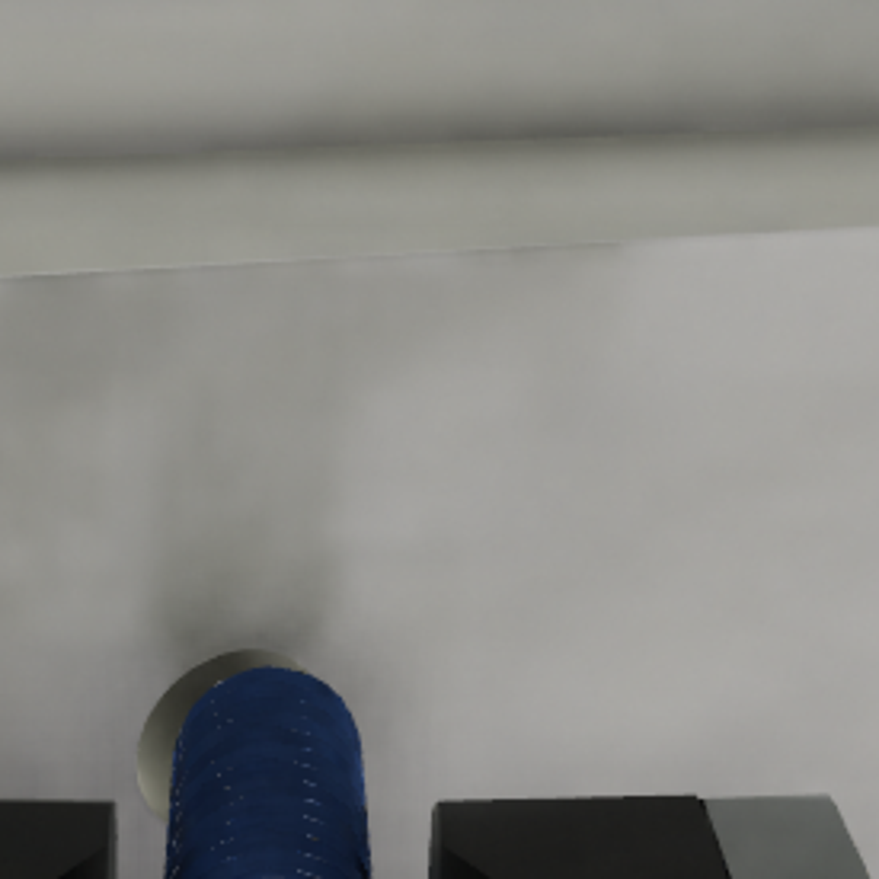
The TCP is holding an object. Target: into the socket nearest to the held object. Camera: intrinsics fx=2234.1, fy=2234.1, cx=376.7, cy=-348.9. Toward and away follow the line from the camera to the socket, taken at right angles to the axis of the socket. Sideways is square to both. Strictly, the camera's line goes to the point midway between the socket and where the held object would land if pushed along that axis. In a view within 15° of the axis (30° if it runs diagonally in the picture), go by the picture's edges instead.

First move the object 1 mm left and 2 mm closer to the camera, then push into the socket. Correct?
Not yet. That move goes the wrong way. Tilt the object's tail end 13 degrees right and 14 degrees farther from the camera, pivoting on its leading end. Shift the object 1 mm left and 2 mm farther from the camera. Then push it straight in.
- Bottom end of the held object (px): x=267, y=752
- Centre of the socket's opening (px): x=233, y=744
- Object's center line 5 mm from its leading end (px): x=267, y=815
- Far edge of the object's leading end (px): x=304, y=837
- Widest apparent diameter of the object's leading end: 190 px
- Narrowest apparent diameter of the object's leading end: 181 px
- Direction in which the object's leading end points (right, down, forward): [-0.05, -0.03, 1.00]
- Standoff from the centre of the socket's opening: 5 mm
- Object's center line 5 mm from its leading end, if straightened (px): x=304, y=824
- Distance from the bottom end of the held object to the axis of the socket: 3 mm
